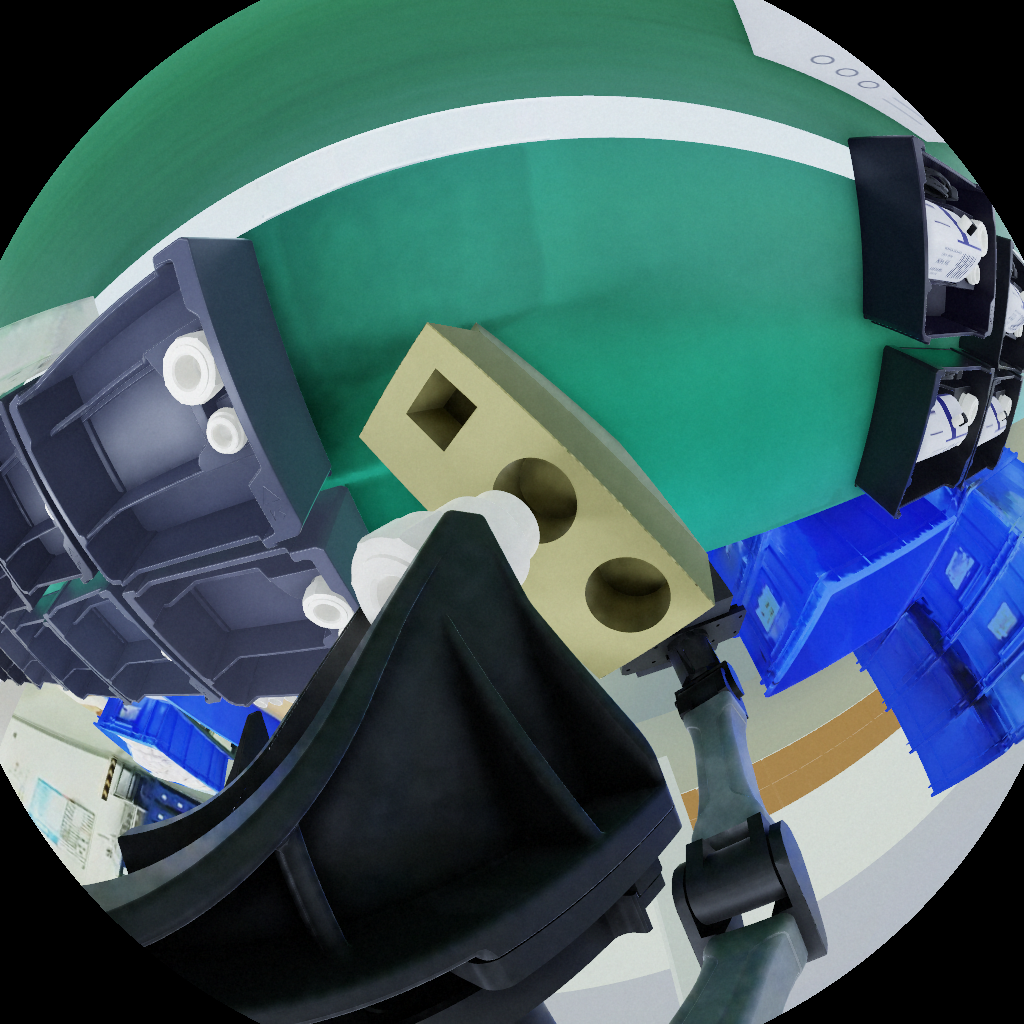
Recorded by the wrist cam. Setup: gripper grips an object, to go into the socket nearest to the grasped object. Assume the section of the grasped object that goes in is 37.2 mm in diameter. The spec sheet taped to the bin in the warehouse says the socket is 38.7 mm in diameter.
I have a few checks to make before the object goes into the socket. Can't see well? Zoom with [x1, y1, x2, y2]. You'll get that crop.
[420, 360, 630, 570]
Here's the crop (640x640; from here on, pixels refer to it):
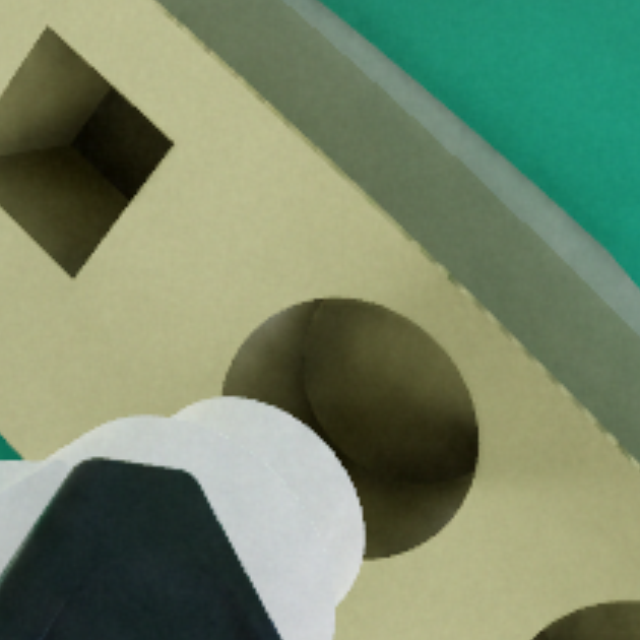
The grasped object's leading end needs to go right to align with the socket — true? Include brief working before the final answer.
Leading end at (252, 512), socket at (344, 432)
Gap along the axis ≈ 28.5 mm
Pushed straight in, it lands at (332, 442)
Its miss has a component of 12.2 px left
Scale that way ≈ 6.74 px/mm
Offset = 12.2 / 6.74 = 1.8 mm
=> yes
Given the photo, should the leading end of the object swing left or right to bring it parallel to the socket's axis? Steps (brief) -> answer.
Leading end at (252, 512)
10 mm back along its center line: (211, 548)
If it were straight, that would be at (217, 542)
The difference has a component of 6.4 px left
At about 8.07 px/mm, that's 6.4 / 8.07 = 0.8 mm
Its tail end leans asin(0.8 / 10) = 5° that way, so its leading end points right
=> left
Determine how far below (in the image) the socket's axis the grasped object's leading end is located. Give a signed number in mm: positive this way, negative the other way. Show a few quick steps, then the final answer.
Leading end at (252, 512), socket at (344, 432)
Gap along the axis ≈ 28.5 mm
Pushed straight in, it lands at (332, 442)
Its miss has a component of 11.2 px down in the image
Scale that way ≈ 6.73 px/mm
Offset = 11.2 / 6.73 = 1.7 mm
=> +1.7
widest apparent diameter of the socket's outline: 274 px
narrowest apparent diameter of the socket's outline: 245 px
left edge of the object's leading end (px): (147, 491)
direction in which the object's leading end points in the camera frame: [0.45, -0.37, 0.81]
